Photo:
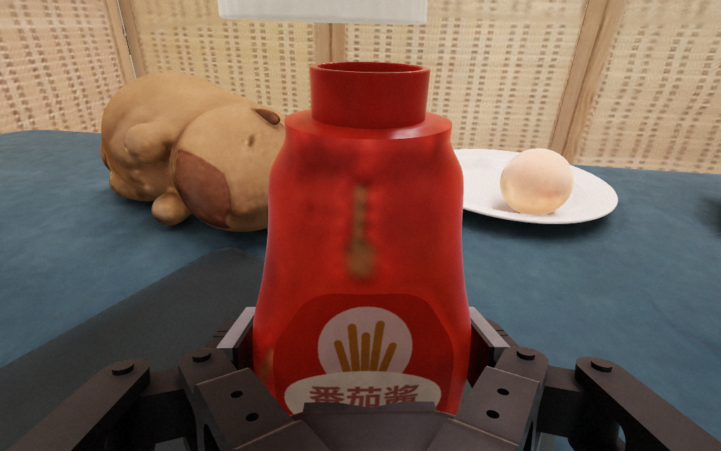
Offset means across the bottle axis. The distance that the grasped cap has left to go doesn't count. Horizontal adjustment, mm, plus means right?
9.7 mm
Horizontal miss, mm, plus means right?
-9.7 mm
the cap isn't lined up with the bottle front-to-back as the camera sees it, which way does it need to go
back, away from the camera
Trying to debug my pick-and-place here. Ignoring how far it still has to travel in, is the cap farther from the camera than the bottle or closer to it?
Closer
